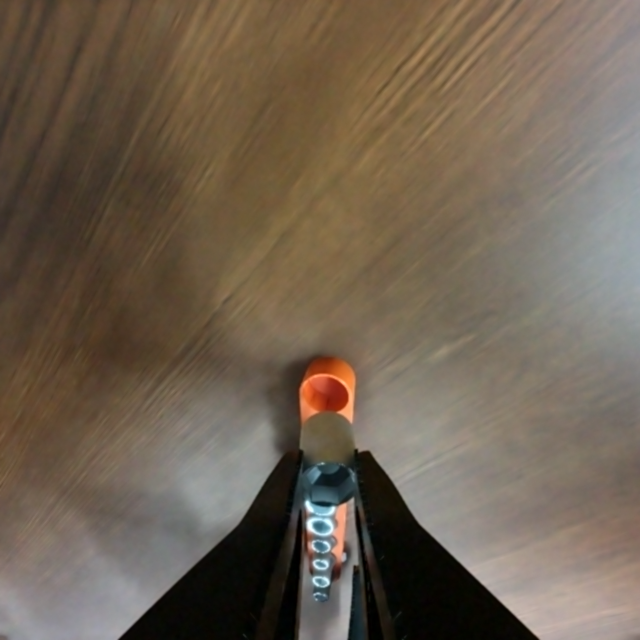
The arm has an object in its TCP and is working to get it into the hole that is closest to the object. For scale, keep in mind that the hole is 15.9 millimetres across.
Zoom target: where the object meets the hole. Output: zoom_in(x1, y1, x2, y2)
zoom_in(250, 320, 420, 490)
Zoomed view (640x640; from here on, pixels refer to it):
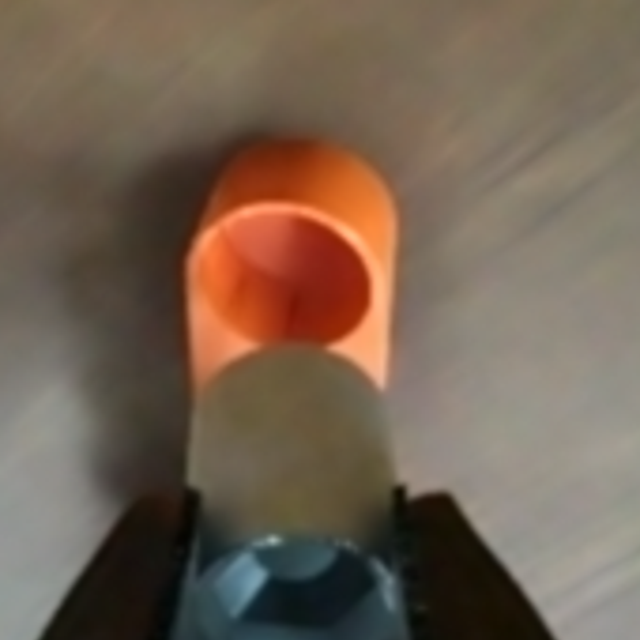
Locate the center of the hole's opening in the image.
(284, 283)
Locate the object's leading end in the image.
(290, 421)
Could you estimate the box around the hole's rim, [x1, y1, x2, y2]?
[200, 211, 370, 351]
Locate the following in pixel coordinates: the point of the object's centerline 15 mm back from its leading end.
(295, 561)
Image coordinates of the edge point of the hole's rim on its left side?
(200, 261)
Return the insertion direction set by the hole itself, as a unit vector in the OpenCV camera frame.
[0.18, -0.44, 0.88]
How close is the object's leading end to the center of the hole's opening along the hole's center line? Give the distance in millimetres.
18 mm
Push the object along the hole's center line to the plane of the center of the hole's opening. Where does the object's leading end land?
(321, 282)
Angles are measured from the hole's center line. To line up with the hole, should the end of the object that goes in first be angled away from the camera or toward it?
toward
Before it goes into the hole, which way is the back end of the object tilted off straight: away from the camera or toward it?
The back end is tilted 7.2° toward the camera.
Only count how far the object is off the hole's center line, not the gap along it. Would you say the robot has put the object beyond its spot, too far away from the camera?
No
